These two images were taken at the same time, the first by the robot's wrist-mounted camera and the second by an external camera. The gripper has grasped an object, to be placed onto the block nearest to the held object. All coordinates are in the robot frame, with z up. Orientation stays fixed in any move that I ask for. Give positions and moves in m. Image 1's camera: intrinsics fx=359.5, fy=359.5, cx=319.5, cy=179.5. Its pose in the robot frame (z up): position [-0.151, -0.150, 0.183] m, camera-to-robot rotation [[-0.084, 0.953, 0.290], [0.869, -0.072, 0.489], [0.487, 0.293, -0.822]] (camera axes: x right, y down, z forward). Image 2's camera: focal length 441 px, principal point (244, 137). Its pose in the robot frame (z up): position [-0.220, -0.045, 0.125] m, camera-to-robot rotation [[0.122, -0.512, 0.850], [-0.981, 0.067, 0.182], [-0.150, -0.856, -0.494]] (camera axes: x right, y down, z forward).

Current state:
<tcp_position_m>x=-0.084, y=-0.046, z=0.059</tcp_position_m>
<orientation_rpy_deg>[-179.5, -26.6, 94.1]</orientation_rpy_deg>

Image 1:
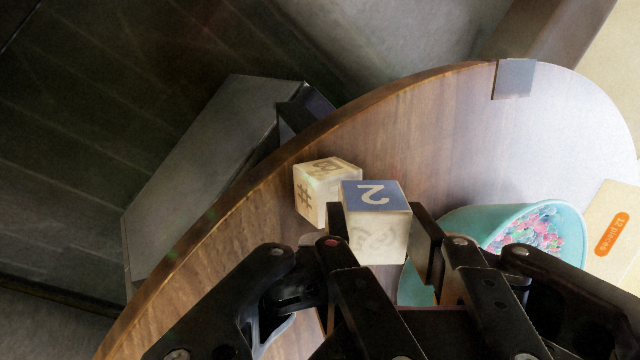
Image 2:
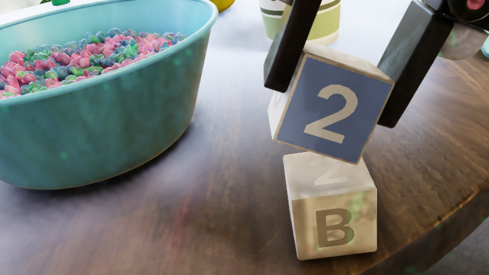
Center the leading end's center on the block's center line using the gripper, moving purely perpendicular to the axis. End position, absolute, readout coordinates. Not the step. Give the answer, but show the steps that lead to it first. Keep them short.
Now at x=-0.084, y=-0.046, z=0.059
Move by x=0.002, y=-0.005, z=0.000
x: -0.084 + 0.002 = -0.082
y: -0.046 - 0.005 = -0.051
z: 0.059 + 0.000 = 0.059
Answer: x=-0.082, y=-0.051, z=0.059

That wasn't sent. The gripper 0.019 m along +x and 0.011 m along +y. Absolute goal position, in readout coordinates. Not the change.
x=-0.065, y=-0.035, z=0.059

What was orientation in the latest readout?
[-179.5, -26.6, 94.1]
